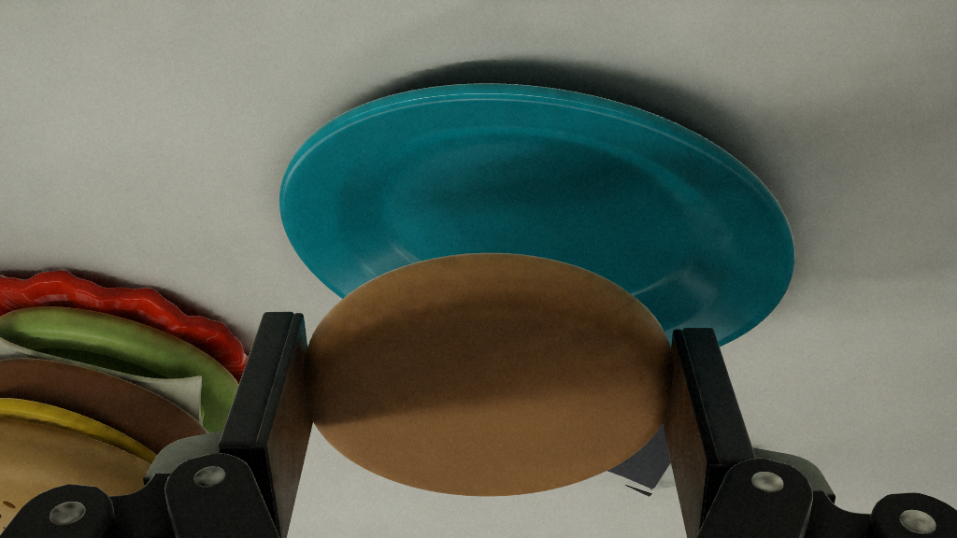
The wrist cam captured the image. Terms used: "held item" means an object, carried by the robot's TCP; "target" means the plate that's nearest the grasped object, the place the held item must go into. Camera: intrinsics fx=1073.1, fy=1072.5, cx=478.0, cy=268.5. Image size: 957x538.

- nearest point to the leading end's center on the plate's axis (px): (508, 378)
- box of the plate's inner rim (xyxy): [300, 112, 763, 361]
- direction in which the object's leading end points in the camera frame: [0.00, -0.76, 0.66]
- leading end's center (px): (488, 364)

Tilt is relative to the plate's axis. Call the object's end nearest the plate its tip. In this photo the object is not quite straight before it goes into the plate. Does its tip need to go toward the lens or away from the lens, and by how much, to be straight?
Toward the lens, 11°

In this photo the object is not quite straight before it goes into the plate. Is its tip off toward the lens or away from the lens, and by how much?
Away from the lens, 11°

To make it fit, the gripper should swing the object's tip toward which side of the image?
Right

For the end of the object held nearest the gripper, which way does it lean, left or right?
right
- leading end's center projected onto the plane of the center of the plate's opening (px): (508, 243)
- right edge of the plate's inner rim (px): (757, 295)
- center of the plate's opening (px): (527, 258)

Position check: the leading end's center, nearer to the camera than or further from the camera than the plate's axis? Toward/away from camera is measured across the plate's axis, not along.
nearer

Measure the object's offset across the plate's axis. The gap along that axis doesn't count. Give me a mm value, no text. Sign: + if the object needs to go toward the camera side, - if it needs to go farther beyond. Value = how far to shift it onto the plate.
-5
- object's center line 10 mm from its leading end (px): (488, 411)
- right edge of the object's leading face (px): (662, 372)
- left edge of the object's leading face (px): (311, 356)
